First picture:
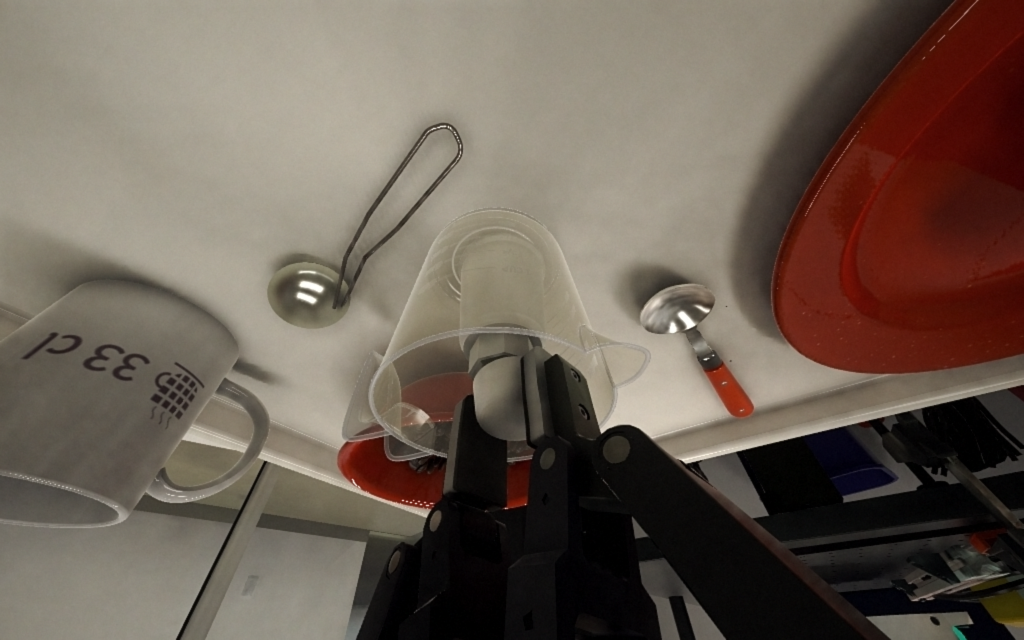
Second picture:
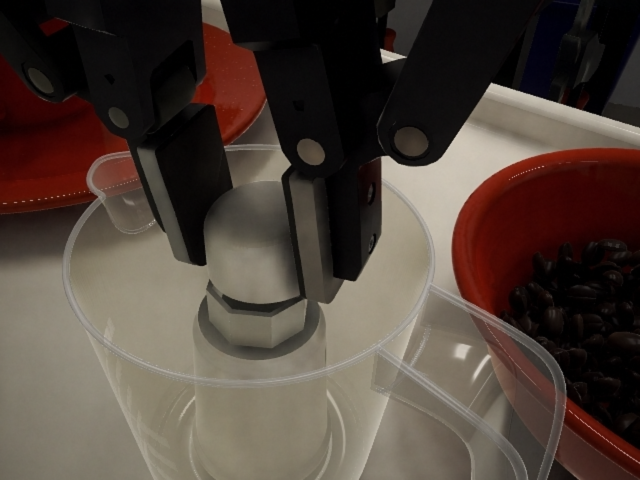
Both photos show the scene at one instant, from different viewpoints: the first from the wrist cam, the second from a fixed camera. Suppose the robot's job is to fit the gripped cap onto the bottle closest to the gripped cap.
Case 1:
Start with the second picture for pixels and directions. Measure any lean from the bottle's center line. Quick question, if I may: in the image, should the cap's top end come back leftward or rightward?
It should come back 7° rightward.

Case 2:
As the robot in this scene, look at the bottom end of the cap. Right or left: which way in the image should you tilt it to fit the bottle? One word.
left

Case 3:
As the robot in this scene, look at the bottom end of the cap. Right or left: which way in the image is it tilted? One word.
right

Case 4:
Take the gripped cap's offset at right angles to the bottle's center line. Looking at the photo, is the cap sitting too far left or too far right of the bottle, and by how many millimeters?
Too far right, 2.9 mm

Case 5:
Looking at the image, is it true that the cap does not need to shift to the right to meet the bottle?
Yes

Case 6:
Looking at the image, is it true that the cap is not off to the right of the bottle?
No

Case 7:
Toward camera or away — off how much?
5.4 mm away from the camera.

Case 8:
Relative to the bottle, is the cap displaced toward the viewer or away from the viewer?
Away from the viewer
